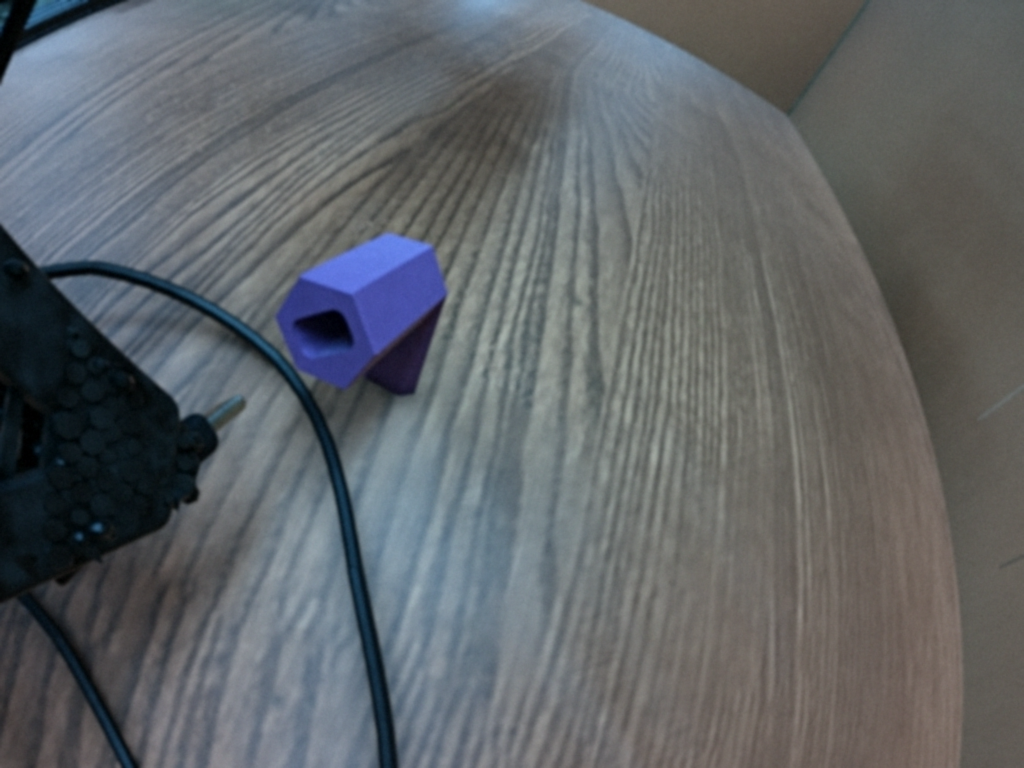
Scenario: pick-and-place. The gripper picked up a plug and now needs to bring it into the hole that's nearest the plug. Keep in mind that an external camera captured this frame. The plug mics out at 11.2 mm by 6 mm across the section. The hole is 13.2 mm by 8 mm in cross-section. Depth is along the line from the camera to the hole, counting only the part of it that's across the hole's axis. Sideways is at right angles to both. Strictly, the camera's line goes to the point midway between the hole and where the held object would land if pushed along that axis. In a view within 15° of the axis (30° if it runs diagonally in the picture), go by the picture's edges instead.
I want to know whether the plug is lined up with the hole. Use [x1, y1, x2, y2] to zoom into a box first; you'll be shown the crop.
[150, 190, 430, 470]
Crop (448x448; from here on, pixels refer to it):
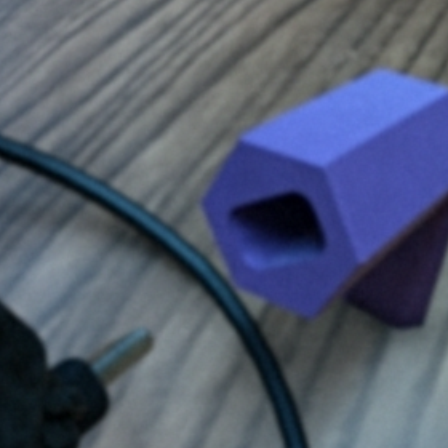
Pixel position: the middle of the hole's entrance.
[275, 231]
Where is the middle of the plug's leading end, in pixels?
[134, 342]
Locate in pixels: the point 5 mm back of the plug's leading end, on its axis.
[96, 372]
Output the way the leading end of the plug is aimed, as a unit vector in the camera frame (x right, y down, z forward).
[0.33, -0.49, 0.80]
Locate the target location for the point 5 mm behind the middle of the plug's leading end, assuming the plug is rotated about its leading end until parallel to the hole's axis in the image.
[98, 371]
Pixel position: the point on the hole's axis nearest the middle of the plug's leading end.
[132, 337]
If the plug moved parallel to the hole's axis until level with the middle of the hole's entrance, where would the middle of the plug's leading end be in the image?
[276, 235]
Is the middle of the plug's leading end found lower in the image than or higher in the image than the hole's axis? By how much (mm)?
lower, 0.5 mm
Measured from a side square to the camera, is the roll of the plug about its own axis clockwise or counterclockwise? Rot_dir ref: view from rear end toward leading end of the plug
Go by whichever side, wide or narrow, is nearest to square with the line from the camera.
clockwise
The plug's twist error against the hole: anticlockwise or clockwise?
The twist error is anticlockwise.
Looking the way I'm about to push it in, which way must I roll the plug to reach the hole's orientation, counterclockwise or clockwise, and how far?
Clockwise, 10°.
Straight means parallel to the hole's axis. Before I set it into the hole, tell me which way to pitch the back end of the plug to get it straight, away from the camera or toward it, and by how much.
Toward the camera by 4°
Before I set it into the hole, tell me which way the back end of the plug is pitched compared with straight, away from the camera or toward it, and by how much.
Away from the camera by 4°
